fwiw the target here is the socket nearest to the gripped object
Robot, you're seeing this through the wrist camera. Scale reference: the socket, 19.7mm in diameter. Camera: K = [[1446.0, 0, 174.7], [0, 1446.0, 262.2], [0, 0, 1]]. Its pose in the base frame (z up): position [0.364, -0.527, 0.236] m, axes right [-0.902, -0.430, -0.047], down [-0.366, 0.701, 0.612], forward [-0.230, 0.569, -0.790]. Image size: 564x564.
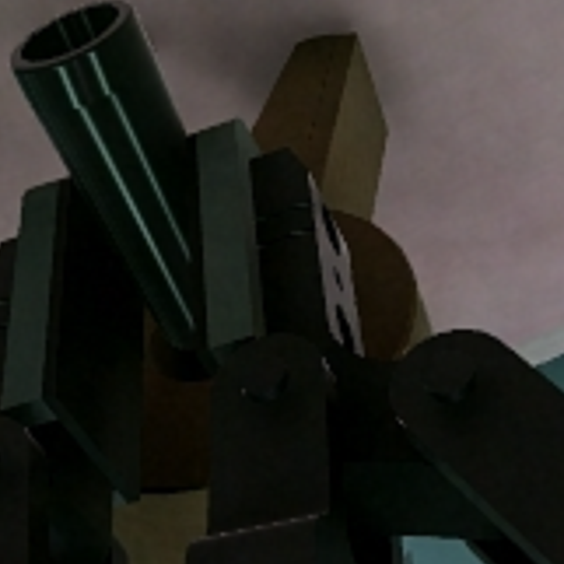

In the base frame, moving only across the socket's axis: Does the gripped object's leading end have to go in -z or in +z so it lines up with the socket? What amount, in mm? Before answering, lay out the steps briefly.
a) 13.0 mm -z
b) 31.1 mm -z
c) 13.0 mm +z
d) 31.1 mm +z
Move right ≈ -0.4 mm, along [-0.67, -0.68, -0.29]
Move away from the camera ≈ 13.7 mm, along [0.20, 0.21, -0.96]
z: -0.4 × -0.29 + 13.7 × -0.96 = -13.0 mm
Answer: a

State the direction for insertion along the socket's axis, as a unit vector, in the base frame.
[-0.71, 0.70, 0.00]

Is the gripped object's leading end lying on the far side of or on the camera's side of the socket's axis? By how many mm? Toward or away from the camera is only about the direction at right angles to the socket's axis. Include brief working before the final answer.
Leading end at [209, 319], socket at [212, 332]
Gap along the axis ≈ 12.7 mm
Pushed straight in, it lands at [240, 387]
Its miss has a component of 61.4 px towards the camera
Scale that way ≈ 4.48 px/mm
Offset = 61.4 / 4.48 = 13.7 mm
Answer: Camera's side, 13.7 mm

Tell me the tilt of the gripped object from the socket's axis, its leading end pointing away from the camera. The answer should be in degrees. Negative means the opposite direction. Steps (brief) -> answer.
If it were straight, the gripped object would be seen about 53° from end-on
It's seen about 59° from end-on
Its back end leans 59 - 53 = 6° away from the camera, so its leading end points towards the camera
Answer: -6

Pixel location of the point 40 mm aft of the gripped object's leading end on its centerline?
[81, 57]

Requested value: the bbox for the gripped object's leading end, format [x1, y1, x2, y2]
[164, 288, 255, 351]

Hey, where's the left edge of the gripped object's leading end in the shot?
[165, 340]

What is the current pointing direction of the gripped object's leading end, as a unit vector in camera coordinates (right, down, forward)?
[0.39, 0.79, 0.48]

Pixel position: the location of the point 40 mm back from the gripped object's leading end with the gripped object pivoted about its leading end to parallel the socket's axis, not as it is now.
[95, 65]
